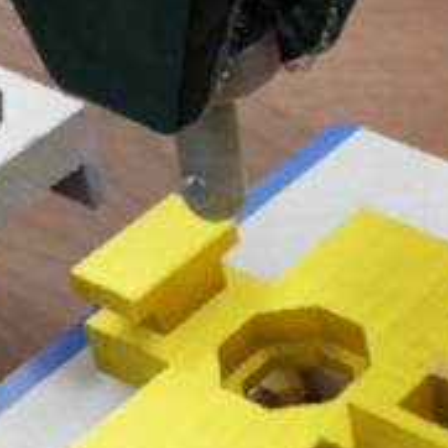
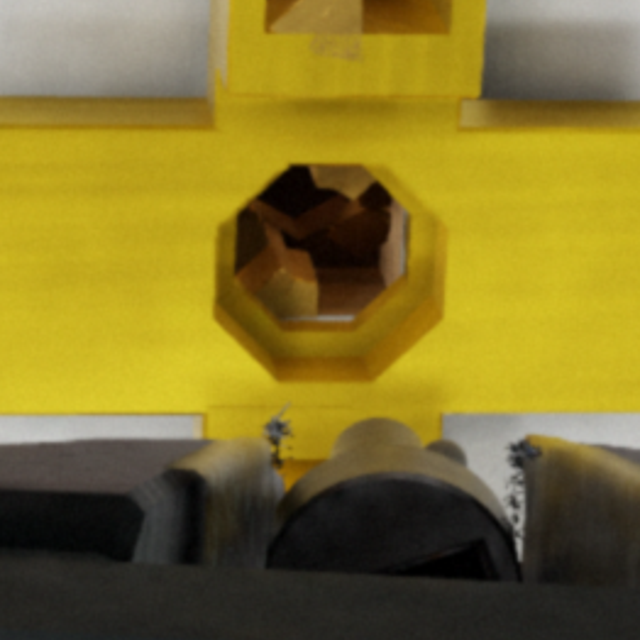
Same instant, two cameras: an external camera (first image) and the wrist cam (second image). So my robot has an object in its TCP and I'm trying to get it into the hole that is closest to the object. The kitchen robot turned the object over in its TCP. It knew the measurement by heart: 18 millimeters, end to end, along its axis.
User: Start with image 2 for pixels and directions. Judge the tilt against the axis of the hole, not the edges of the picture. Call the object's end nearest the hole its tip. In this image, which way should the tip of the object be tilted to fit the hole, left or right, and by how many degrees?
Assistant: Left, 5 degrees
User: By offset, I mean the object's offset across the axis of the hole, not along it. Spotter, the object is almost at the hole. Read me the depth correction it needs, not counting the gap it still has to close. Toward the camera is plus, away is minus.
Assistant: +5.6 mm
